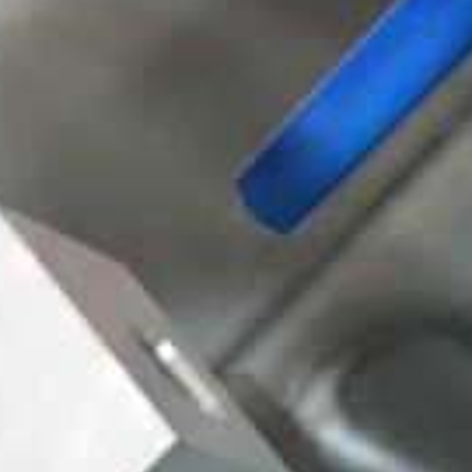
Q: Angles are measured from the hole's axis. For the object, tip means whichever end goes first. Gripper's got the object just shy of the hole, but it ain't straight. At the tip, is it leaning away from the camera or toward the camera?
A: Away

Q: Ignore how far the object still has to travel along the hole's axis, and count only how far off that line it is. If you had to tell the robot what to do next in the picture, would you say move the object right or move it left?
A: I'd say move it right.

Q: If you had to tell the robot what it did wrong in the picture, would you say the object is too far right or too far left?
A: I'd say it's too far left.
